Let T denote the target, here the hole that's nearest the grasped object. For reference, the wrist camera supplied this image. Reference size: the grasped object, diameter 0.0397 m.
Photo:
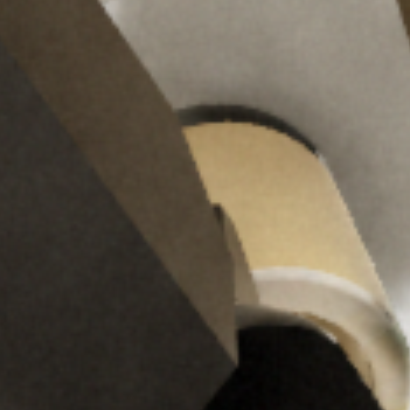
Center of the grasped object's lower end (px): [215, 237]
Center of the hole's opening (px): [213, 227]
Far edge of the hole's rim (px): [246, 340]
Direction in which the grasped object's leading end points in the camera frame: [-0.17, -0.42, 0.89]
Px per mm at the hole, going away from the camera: 5.8
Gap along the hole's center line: 11.1 mm
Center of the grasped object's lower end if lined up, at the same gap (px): [221, 254]
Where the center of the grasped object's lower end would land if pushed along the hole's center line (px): [208, 211]

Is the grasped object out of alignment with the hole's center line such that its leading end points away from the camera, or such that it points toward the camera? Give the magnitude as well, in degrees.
11 degrees toward

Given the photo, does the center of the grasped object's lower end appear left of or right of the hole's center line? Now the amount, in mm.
0.1 mm left

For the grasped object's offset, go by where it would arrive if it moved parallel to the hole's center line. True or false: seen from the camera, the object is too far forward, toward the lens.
True

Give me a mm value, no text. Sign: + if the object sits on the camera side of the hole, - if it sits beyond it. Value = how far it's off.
2.9
